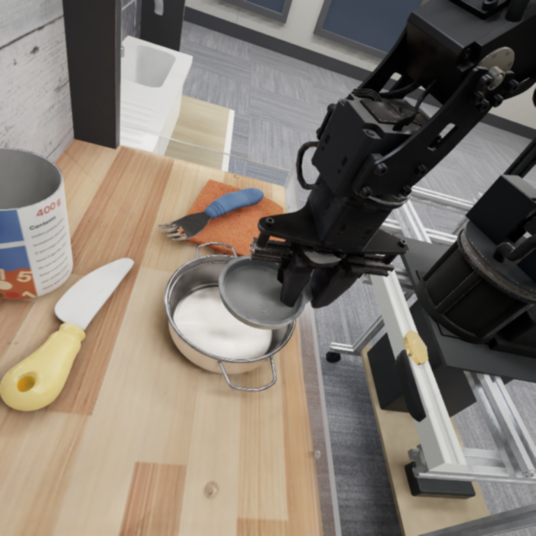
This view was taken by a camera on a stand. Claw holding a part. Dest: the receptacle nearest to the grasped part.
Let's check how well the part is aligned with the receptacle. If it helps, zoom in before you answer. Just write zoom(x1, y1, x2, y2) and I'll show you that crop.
zoom(130, 200, 390, 460)
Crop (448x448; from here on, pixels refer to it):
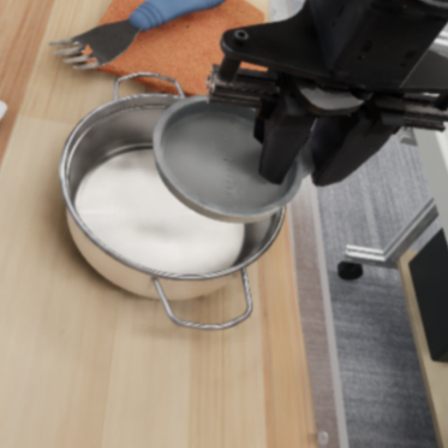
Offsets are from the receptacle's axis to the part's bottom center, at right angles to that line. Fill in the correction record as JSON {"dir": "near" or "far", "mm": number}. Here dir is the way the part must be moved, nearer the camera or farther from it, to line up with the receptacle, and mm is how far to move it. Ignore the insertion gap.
{"dir": "near", "mm": 6}
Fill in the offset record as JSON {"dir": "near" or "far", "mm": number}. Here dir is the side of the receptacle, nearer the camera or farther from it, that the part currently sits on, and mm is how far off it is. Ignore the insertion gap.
{"dir": "far", "mm": 6}
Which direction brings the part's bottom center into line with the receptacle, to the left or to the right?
Left
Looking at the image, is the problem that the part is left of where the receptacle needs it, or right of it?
It's right of it.
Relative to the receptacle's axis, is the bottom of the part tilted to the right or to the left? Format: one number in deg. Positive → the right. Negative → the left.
0
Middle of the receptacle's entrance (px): (178, 174)
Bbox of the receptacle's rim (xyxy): [65, 96, 281, 273]
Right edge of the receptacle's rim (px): (280, 216)
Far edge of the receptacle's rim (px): (209, 105)
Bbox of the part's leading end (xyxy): [153, 109, 293, 224]
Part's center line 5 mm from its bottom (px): (228, 154)
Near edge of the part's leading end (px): (204, 217)
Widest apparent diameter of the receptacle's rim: 222 px
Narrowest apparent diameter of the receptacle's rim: 171 px
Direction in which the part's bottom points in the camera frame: [-0.29, 0.67, 0.68]
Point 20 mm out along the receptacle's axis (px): (189, 144)
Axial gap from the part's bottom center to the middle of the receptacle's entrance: 11 mm
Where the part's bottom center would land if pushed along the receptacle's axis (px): (218, 178)
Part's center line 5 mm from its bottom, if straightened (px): (228, 154)
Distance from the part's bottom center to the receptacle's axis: 17 mm
